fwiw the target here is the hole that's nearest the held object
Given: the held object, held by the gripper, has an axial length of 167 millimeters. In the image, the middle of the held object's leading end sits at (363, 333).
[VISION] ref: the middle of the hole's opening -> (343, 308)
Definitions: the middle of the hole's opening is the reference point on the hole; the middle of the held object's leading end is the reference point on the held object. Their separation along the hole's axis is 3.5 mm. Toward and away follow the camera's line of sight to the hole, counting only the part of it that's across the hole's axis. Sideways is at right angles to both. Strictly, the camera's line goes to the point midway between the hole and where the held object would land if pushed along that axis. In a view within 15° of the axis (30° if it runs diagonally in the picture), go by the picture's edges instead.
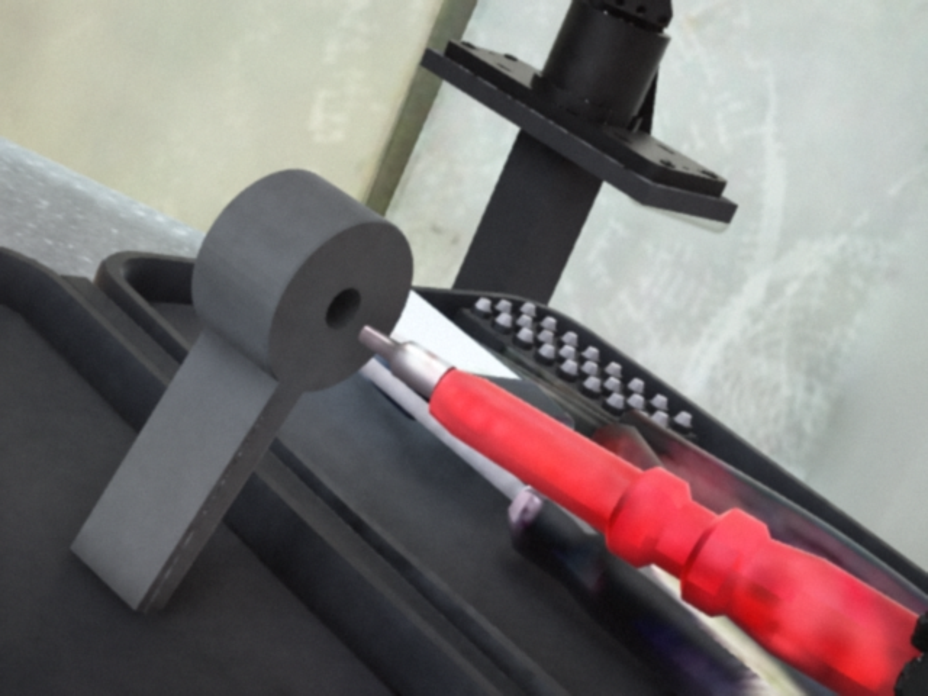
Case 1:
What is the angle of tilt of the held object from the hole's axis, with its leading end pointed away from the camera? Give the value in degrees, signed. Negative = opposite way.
-10

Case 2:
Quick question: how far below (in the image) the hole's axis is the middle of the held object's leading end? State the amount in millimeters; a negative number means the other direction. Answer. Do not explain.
1.3

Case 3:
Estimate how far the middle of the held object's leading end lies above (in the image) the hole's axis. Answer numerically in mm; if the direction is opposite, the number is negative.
-1.3

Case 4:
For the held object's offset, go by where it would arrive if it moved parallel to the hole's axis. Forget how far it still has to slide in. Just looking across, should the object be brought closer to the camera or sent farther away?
closer

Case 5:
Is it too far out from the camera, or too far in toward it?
Too far out from the camera, 3.8 mm.

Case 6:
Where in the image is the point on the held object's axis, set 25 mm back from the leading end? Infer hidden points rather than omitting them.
(487, 407)

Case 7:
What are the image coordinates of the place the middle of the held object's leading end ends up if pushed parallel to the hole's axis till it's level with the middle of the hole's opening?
(349, 322)
